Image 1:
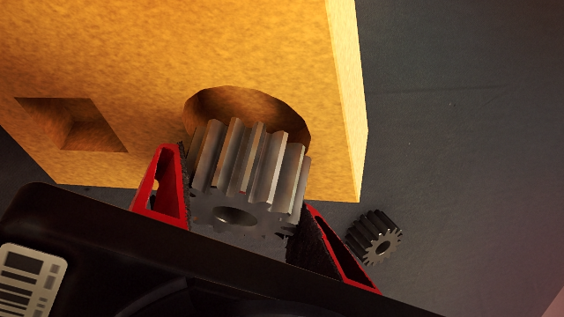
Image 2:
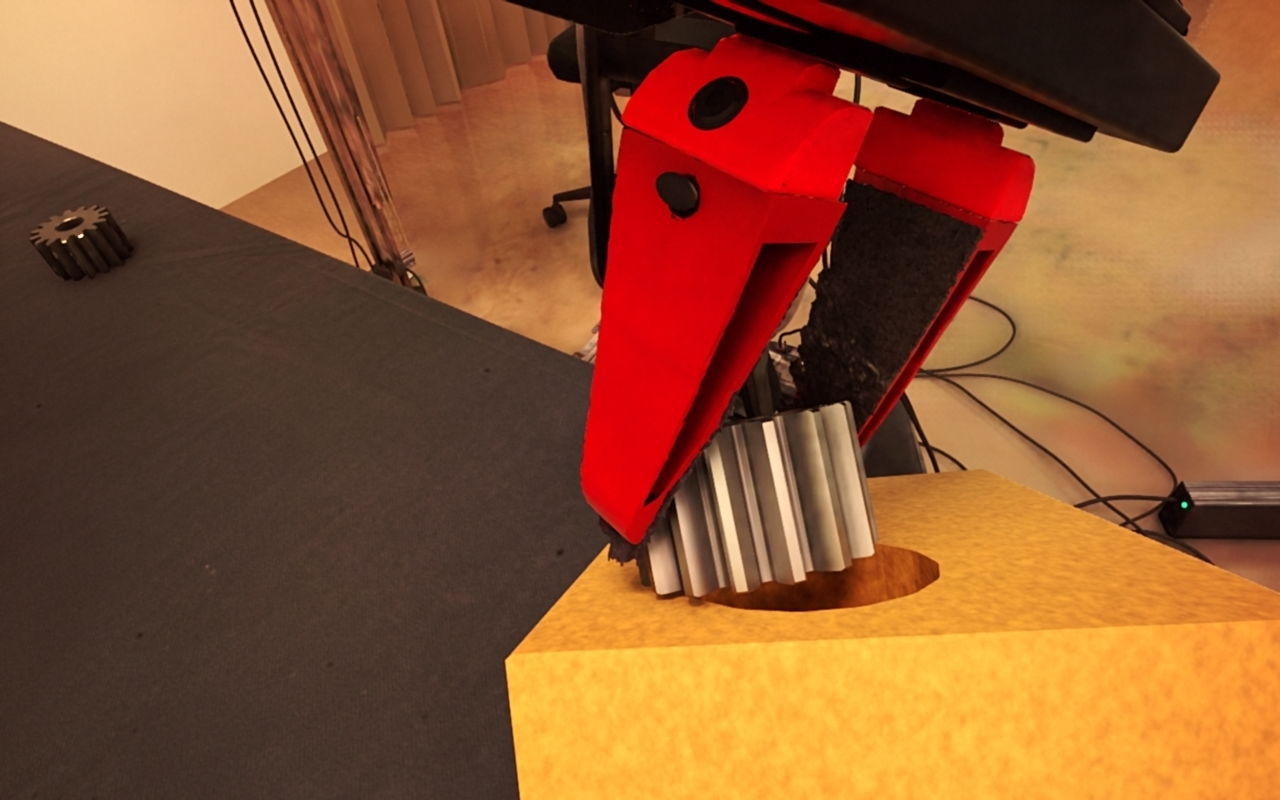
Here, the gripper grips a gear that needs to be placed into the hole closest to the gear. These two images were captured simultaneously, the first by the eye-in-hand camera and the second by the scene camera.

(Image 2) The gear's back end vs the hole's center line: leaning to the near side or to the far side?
far side
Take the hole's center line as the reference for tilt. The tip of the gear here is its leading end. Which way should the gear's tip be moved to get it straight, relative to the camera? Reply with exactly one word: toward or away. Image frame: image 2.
away
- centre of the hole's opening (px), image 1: [245, 131]
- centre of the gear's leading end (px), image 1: [251, 150]
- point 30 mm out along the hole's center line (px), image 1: [223, 206]
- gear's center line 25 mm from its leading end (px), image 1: [234, 216]
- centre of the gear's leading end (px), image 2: [758, 561]
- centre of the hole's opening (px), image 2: [805, 570]
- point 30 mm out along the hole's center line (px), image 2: [788, 403]
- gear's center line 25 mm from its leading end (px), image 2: [730, 424]
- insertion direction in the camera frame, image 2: [0.10, 0.99, 0.02]
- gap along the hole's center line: 2 mm
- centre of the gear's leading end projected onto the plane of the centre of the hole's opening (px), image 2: [759, 574]
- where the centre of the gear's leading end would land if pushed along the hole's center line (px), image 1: [253, 145]
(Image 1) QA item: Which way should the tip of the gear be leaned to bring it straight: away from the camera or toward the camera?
The tip should be leaned 6° away from the camera.
